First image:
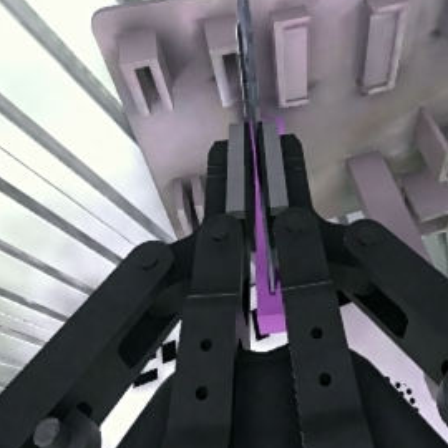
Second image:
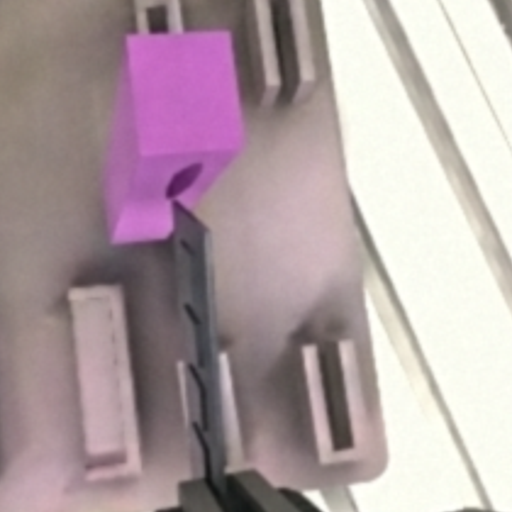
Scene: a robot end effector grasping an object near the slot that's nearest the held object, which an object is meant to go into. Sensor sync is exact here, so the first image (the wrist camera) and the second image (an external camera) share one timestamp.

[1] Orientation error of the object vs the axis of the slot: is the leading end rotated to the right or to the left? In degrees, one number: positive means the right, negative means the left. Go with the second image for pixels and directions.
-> 3
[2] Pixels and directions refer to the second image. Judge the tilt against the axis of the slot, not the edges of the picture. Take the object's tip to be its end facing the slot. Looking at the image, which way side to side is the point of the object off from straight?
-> Right
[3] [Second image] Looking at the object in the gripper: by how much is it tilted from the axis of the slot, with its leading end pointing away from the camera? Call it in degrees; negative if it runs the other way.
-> -22
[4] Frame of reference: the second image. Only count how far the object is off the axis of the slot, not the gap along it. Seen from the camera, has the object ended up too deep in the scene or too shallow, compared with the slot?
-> Too shallow
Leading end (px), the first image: [272, 264]
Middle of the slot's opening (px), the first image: [271, 258]
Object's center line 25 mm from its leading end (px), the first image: [267, 216]
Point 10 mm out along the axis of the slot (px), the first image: [270, 248]
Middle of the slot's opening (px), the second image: [181, 182]
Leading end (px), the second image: [189, 213]
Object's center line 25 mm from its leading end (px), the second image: [196, 334]
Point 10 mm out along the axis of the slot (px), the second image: [187, 231]
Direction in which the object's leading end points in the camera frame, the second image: [-0.06, -0.96, -0.26]
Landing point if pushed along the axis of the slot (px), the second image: [184, 175]
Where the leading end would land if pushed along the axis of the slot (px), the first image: [273, 272]
